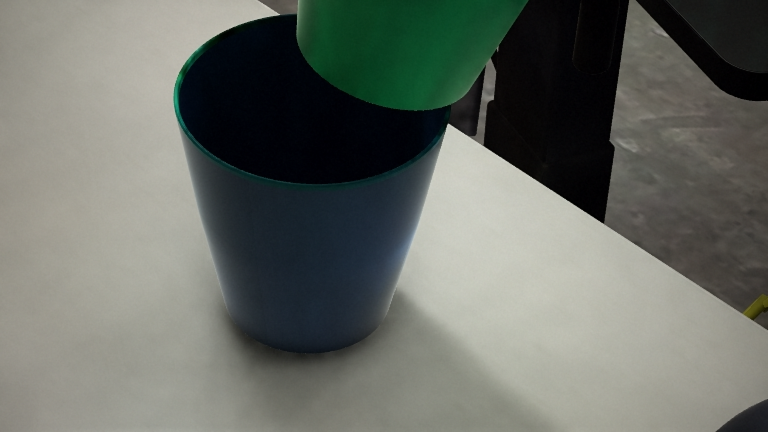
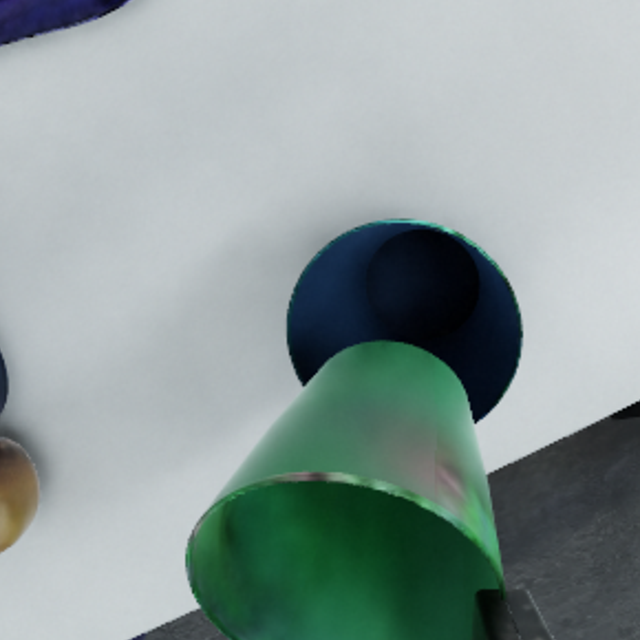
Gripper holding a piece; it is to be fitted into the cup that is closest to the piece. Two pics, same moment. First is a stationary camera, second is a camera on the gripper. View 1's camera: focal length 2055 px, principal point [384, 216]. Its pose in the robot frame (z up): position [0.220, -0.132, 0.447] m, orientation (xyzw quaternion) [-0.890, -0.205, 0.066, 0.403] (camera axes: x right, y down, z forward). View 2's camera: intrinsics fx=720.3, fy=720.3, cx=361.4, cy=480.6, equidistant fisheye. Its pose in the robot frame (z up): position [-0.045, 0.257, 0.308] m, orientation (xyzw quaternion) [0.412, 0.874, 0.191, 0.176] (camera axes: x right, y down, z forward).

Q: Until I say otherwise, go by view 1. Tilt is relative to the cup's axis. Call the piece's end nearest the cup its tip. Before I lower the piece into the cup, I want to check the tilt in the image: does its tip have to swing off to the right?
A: Yes
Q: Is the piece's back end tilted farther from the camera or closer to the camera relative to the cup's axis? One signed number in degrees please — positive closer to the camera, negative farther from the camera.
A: -2
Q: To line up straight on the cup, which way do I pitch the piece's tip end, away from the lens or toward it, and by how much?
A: Away from the lens, 2°
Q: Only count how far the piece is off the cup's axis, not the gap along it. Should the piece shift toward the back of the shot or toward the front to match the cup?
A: Toward the front
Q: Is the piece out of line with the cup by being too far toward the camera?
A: No
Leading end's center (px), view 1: [386, 52]
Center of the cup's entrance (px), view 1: [312, 95]
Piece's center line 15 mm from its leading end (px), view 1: [399, 9]
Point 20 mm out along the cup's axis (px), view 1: [314, 39]
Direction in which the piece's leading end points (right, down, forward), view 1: [-0.26, 0.74, 0.62]
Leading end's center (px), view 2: [388, 410]
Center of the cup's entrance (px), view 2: [402, 337]
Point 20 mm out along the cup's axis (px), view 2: [396, 356]
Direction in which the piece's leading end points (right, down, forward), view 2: [0.16, -0.65, 0.74]
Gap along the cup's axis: 15.0 mm
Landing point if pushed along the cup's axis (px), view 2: [394, 393]
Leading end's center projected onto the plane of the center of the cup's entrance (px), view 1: [383, 93]
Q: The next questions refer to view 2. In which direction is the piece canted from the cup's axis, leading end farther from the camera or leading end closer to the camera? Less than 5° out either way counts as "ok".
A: Closer
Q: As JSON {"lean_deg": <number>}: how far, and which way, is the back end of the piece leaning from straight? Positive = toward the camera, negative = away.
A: {"lean_deg": -12}
